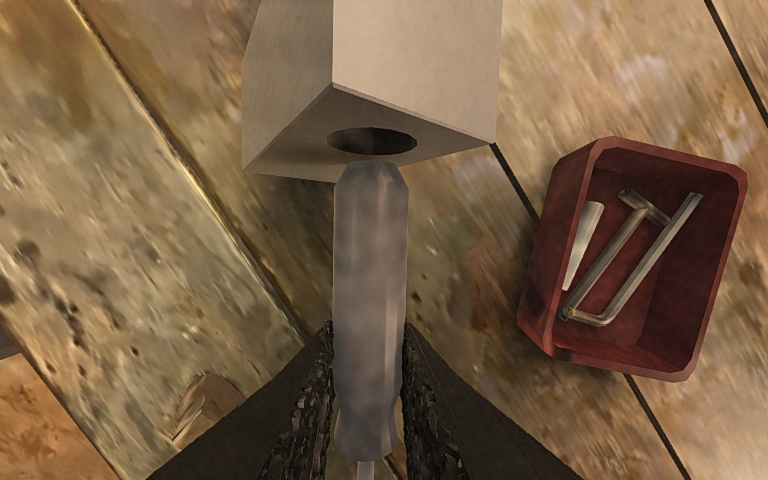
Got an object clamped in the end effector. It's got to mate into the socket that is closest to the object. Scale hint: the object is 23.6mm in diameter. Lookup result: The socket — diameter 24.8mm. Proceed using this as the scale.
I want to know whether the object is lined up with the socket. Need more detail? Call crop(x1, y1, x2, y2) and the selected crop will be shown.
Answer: crop(140, 40, 570, 470)
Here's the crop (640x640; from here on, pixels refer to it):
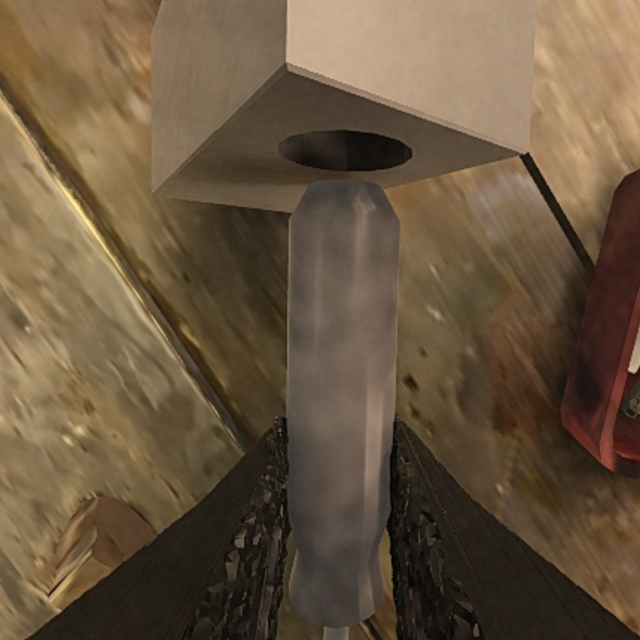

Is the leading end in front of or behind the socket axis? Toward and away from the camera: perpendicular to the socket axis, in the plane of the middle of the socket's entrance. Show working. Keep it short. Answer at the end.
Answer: Leading end at x=345, y=183, socket at x=345, y=154
Gap along the axis ≈ 3.0 mm
Pushed straight in, it lands at x=346, y=169
Its miss has a component of 14.8 px away from the viewer
Scale that way ≈ 1.4 px/mm
Offset = 14.8 / 1.4 = 10.6 mm
=> behind

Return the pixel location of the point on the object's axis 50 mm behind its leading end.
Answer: x=341, y=412

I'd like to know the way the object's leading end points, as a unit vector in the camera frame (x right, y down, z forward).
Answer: [0.02, -1.00, -0.06]

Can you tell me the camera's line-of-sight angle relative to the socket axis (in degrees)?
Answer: 74 deg

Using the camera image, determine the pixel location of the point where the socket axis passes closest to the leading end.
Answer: x=345, y=170
